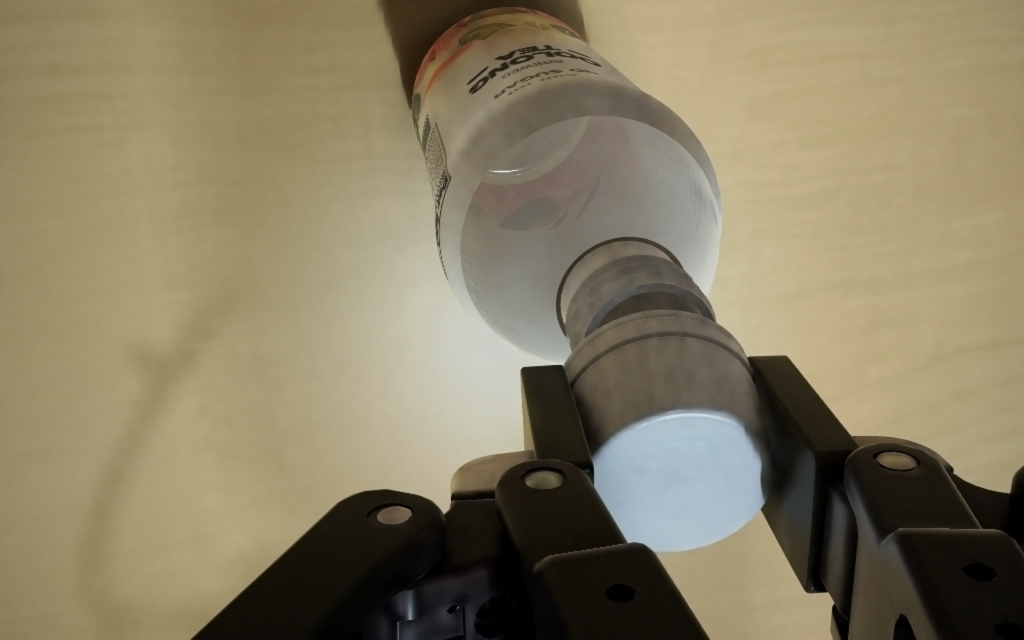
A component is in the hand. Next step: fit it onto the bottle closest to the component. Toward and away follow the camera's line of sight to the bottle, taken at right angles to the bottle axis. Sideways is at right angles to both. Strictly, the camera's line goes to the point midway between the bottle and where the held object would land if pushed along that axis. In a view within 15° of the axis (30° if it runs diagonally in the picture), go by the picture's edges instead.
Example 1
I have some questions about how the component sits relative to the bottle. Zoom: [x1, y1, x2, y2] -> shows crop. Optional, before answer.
[450, 220, 810, 580]
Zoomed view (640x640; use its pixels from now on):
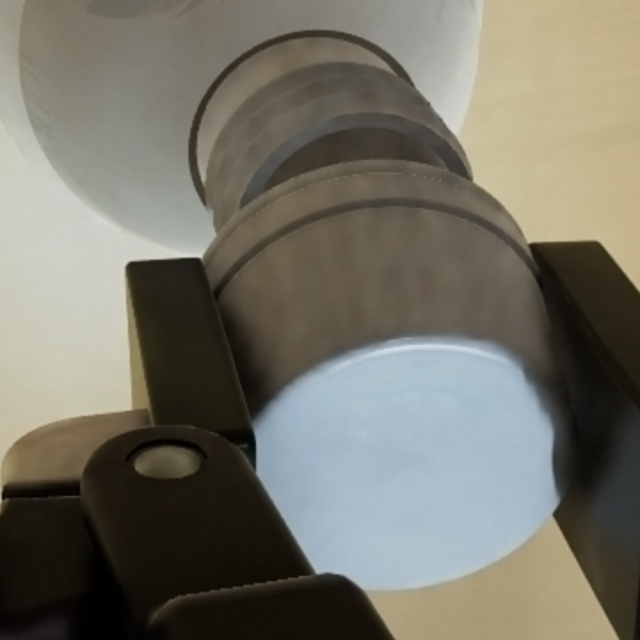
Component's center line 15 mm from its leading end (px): (389,407)

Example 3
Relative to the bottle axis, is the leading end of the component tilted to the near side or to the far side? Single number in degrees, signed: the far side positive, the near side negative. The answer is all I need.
-5.8

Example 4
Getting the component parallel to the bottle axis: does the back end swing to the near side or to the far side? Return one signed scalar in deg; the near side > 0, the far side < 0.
5.8
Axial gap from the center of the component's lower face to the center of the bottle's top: 14 mm
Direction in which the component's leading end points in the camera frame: [-0.05, -0.56, 0.83]
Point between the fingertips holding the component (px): (358,346)
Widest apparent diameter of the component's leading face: 350 px
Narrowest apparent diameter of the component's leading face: 269 px
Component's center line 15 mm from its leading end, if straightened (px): (404,385)
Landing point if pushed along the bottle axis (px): (324,236)
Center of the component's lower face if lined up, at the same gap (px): (393,291)
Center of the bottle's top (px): (355,226)
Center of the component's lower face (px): (360,302)
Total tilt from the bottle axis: 10.1°
